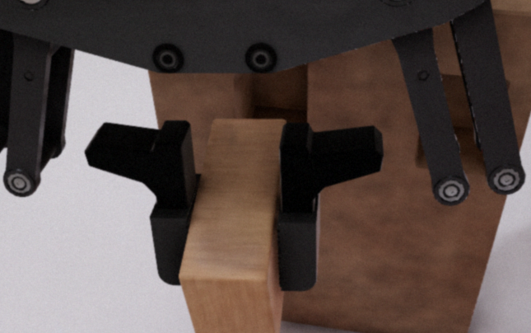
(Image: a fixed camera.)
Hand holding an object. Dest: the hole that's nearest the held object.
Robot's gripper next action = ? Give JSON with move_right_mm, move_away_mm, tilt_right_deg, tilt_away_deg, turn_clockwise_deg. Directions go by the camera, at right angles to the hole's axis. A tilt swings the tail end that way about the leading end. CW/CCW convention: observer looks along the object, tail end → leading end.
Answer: {"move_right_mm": -0.5, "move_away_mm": 5.3, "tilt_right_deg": -6, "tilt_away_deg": -1, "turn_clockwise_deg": 3}
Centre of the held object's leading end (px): [255, 163]
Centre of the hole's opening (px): [271, 107]
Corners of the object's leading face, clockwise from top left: [212, 117], [286, 117], [294, 204], [228, 203]
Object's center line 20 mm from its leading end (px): [245, 227]
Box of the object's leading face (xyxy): [212, 117, 294, 204]
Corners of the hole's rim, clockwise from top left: [231, 54], [307, 61], [306, 155], [238, 147]
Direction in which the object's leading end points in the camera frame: [0.10, -0.74, 0.66]
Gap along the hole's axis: 27.3 mm
